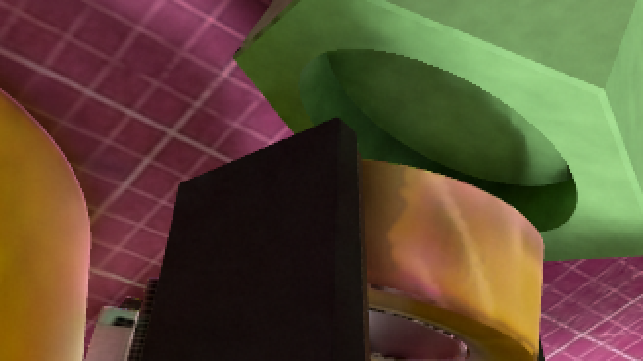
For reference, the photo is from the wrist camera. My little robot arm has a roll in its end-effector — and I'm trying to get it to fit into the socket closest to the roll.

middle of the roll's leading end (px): (391, 226)
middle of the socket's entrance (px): (428, 149)
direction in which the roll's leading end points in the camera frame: [0.21, -0.80, 0.56]
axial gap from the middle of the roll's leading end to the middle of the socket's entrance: 1.2 cm
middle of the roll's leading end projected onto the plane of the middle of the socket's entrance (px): (423, 160)
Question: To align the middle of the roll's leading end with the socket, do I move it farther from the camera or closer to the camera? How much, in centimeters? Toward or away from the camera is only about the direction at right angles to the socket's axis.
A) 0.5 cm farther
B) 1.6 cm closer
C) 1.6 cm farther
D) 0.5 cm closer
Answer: D
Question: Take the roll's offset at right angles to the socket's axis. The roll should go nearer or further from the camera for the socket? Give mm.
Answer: Nearer, 5 mm.
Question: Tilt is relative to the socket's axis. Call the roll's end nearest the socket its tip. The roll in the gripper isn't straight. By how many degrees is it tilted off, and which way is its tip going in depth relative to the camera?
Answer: 2°, tip away from the camera
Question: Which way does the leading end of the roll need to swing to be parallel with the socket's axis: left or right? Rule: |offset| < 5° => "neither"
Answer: right
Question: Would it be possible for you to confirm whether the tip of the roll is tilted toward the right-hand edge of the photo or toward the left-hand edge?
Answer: It is tilted toward the left-hand edge.
